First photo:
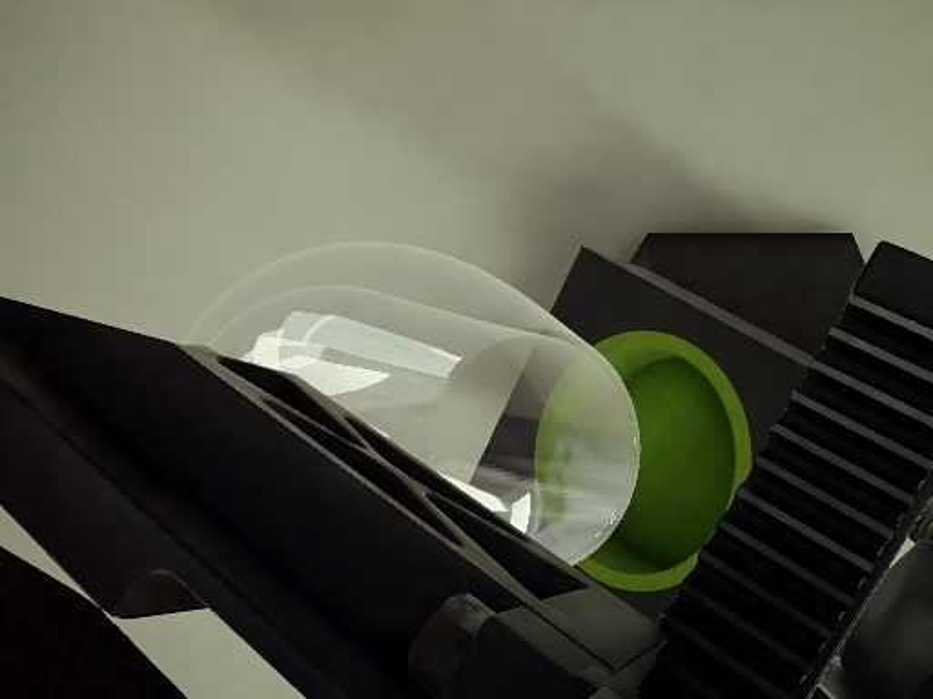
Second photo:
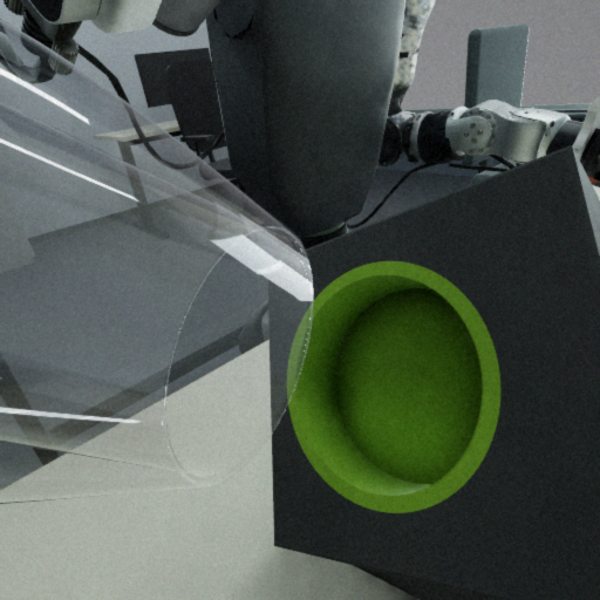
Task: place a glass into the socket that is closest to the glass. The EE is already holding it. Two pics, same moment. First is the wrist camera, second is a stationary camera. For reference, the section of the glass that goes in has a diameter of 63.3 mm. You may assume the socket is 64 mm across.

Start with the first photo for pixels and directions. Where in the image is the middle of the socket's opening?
(631, 457)

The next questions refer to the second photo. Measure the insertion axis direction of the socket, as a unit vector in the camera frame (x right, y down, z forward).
[0.68, 0.17, 0.71]

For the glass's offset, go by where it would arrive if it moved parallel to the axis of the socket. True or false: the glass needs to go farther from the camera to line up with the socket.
False

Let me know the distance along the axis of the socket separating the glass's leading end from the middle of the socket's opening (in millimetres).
52.3

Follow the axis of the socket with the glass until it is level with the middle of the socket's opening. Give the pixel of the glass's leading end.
(363, 359)

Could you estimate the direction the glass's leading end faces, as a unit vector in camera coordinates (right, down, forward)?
[0.75, 0.33, 0.57]

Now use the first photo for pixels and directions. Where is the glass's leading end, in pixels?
(525, 448)

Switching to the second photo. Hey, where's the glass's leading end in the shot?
(226, 344)

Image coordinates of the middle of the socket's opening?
(373, 379)

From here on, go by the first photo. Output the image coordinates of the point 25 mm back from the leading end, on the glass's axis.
(466, 442)

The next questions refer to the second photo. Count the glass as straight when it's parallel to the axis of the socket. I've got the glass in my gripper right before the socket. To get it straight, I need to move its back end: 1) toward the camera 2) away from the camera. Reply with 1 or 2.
1

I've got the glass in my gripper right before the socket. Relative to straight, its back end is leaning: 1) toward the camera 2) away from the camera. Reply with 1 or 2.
2

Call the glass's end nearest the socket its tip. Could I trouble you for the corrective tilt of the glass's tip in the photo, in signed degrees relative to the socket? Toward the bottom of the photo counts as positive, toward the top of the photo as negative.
-10°

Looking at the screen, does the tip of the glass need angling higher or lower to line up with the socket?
Higher

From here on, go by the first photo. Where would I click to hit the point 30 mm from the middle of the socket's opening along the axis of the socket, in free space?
(563, 450)

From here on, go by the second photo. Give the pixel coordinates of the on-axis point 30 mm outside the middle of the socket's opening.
(305, 375)

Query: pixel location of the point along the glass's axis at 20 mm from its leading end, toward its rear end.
(138, 316)

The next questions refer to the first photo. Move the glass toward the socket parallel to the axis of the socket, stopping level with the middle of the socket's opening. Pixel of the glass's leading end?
(652, 461)
